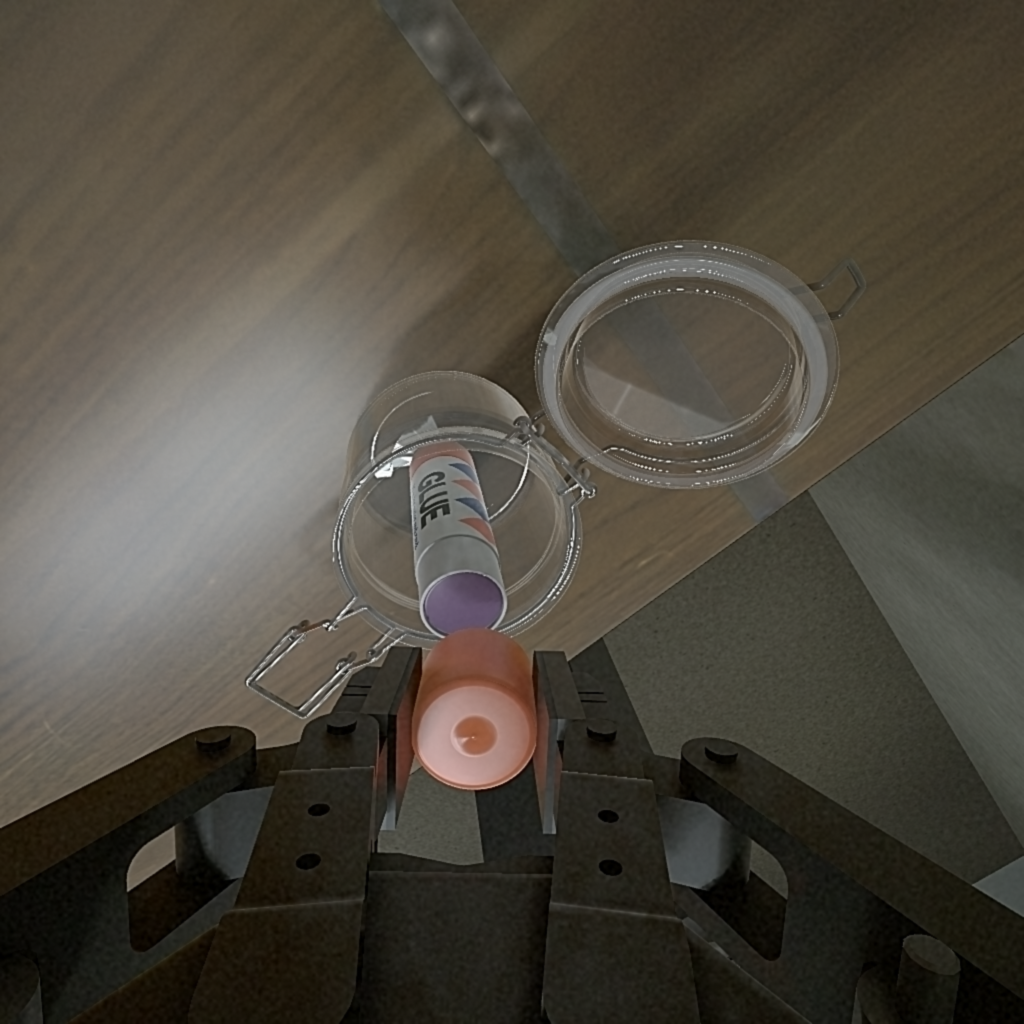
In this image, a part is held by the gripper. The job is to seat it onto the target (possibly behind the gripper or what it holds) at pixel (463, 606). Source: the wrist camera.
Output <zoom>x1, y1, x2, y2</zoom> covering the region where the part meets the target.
<zoom>310, 520, 620, 830</zoom>
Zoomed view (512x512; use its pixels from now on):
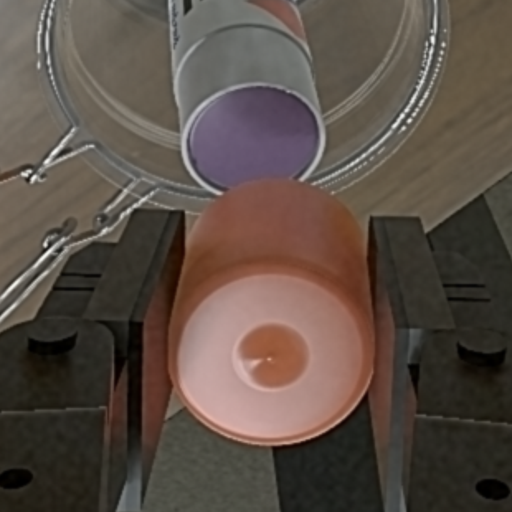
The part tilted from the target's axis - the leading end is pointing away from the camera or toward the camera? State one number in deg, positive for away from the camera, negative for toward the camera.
15.2
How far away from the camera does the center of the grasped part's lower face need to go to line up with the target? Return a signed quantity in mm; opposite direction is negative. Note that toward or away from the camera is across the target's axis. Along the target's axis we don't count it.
0.1
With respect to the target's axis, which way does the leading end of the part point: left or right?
right
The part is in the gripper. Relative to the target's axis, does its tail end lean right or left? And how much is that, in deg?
6.1° left
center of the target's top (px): (254, 143)
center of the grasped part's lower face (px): (276, 262)
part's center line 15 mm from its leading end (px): (273, 316)
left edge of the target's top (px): (181, 155)
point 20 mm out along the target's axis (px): (266, 218)
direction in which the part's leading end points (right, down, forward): [-0.02, -0.23, 0.97]
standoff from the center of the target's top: 30.5 mm
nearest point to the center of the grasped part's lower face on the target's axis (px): (273, 263)
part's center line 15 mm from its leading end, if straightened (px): (289, 338)
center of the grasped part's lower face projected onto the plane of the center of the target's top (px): (256, 142)
